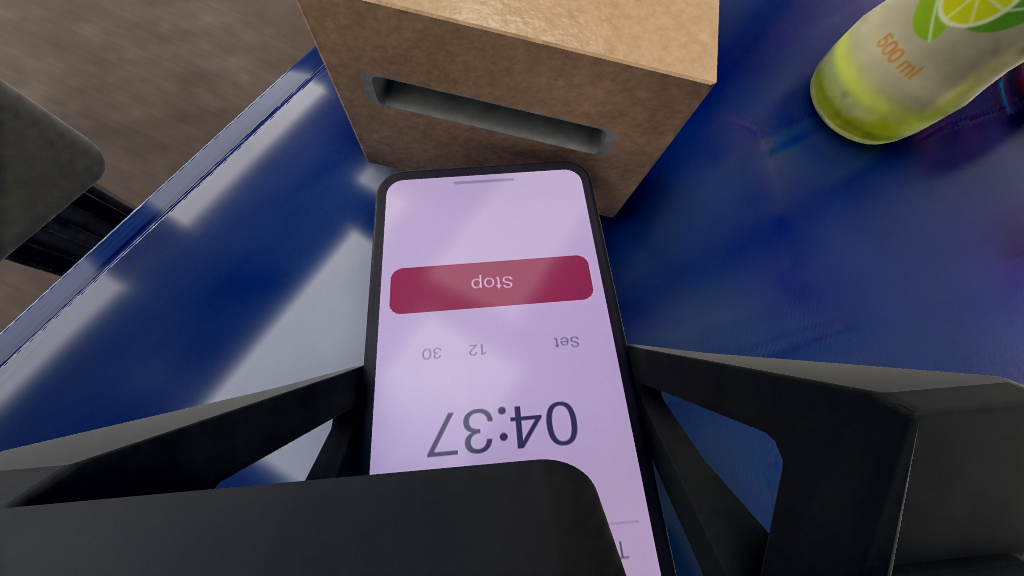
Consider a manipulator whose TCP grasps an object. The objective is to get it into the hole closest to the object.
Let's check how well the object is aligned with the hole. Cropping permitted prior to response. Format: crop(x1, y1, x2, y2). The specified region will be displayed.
crop(210, 16, 770, 576)
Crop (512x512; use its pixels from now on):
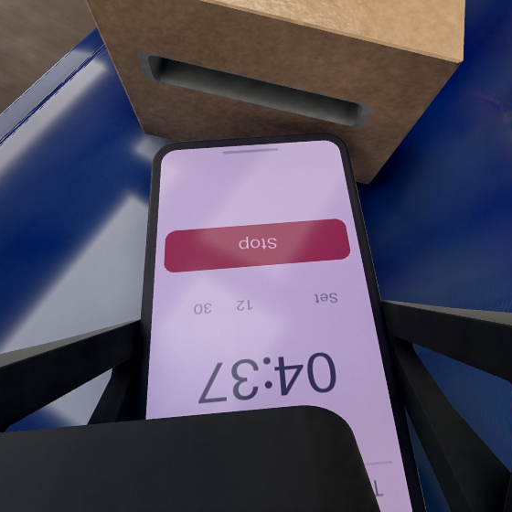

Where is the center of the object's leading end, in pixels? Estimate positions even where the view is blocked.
(250, 142)

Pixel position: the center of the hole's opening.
(255, 92)

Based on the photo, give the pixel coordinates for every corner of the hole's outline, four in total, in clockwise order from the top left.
(145, 53), (365, 105), (354, 127), (154, 80)

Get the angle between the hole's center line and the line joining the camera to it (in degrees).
49°

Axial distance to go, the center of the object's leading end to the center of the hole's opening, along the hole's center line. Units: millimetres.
12.5 mm

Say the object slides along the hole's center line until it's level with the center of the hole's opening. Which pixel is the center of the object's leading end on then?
(256, 117)

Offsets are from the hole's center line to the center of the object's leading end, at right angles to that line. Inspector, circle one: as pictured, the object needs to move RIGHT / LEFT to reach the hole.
Left

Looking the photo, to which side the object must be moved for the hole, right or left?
Left

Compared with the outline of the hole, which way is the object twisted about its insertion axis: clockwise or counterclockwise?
It's twisted counterclockwise.

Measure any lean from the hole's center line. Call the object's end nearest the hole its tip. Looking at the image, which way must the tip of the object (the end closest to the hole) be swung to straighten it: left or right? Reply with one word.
right

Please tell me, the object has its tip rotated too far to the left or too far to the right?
Too far to the left.

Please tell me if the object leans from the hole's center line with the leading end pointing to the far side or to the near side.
Far side

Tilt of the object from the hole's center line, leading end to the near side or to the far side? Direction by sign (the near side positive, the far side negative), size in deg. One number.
-9

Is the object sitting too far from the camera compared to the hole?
Yes

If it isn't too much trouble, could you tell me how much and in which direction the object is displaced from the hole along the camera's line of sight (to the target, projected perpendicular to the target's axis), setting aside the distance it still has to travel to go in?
14.3 mm away from the camera

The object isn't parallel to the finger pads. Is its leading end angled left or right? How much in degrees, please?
0°
